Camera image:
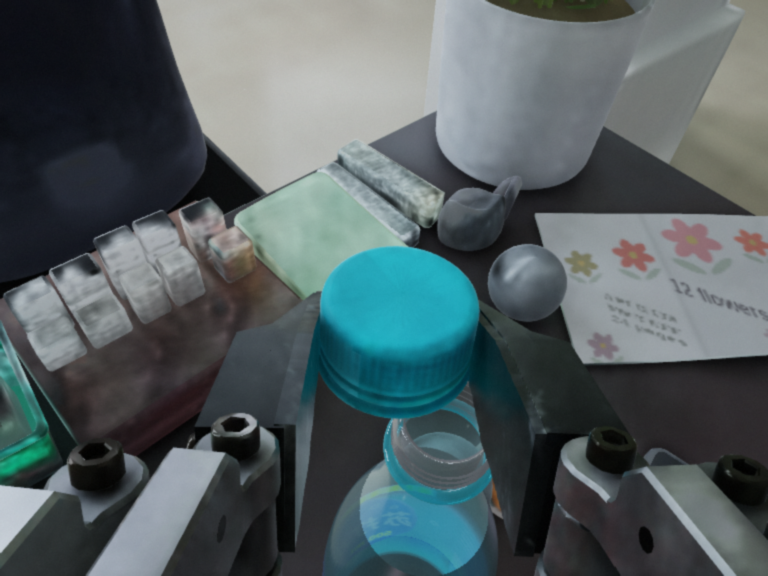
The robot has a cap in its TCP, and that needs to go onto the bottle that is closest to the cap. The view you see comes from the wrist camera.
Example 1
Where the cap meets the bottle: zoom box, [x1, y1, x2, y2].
[180, 166, 590, 576]
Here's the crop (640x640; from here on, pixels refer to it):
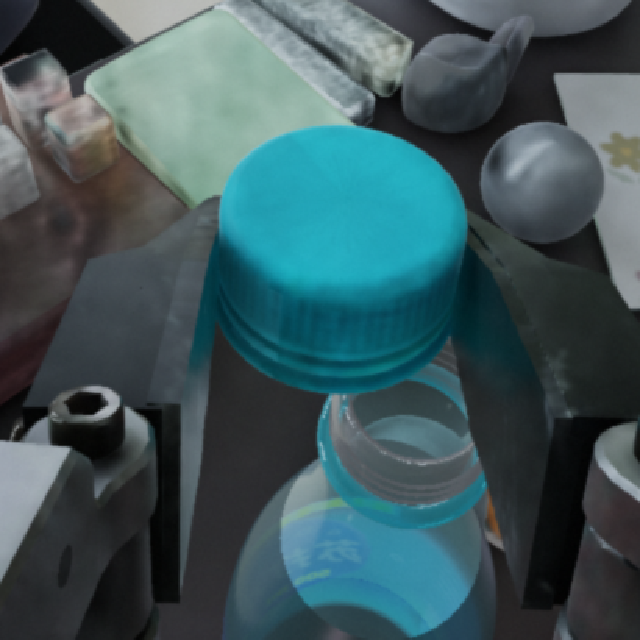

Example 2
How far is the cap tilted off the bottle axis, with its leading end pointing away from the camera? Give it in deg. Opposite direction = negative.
-6

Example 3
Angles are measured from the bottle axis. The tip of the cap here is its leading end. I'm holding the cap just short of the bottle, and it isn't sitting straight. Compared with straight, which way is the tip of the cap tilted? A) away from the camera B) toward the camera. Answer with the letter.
B
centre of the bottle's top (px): [419, 394]
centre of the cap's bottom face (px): [334, 291]
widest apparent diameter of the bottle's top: 162 px
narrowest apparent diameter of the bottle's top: 141 px
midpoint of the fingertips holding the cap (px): [332, 221]
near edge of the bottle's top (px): [407, 469]
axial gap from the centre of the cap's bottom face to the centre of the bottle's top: 2.6 cm
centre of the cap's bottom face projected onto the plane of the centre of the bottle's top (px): [324, 384]
